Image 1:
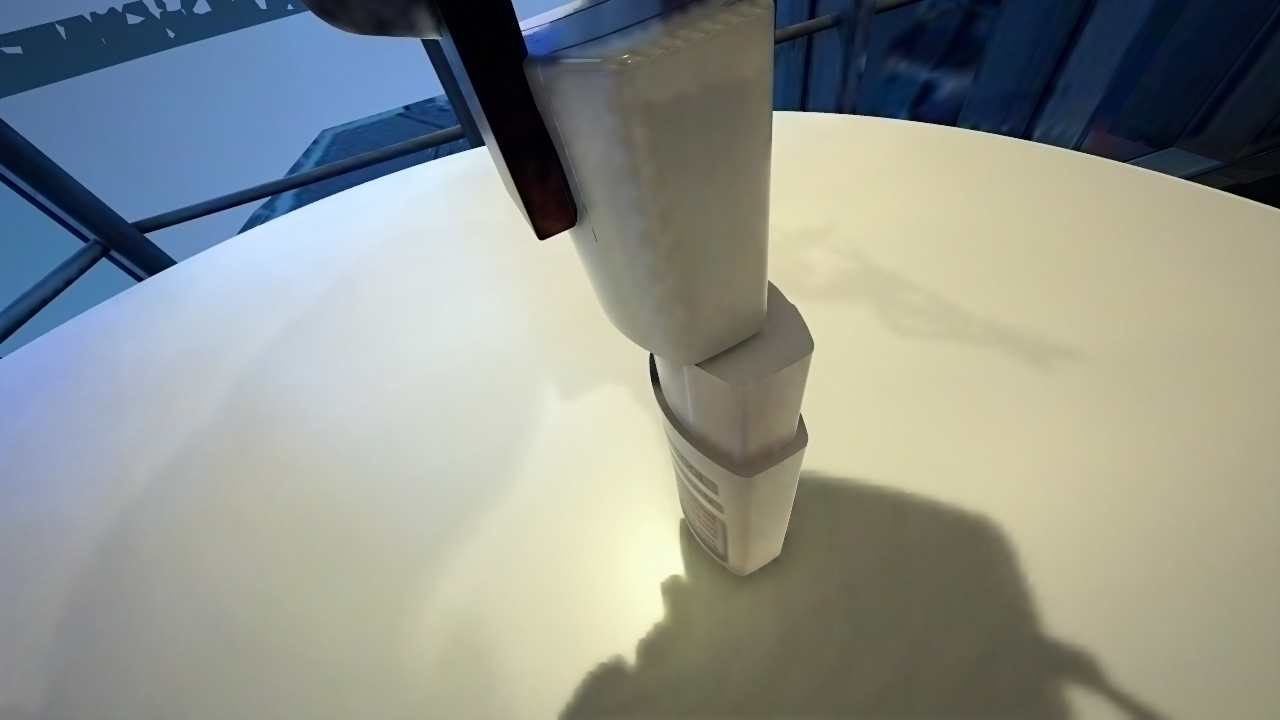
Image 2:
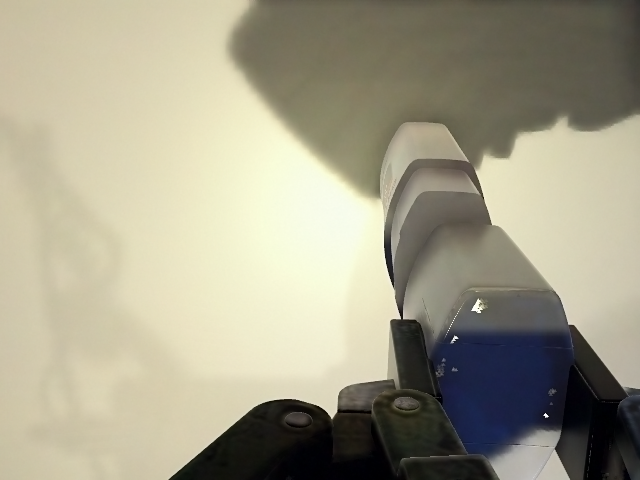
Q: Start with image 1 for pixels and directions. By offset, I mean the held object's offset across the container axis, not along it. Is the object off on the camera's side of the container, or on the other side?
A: the other side
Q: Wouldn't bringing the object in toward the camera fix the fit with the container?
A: Yes
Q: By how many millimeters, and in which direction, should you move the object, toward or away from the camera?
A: 6.7 mm toward the camera
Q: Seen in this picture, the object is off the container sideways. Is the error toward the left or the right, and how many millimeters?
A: Toward the left, 9.0 mm
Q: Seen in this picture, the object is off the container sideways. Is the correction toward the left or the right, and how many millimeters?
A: Toward the right, 9.0 mm
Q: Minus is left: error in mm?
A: -9.0 mm
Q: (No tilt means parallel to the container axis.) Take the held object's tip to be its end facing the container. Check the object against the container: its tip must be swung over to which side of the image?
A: Left
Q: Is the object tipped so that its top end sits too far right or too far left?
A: left
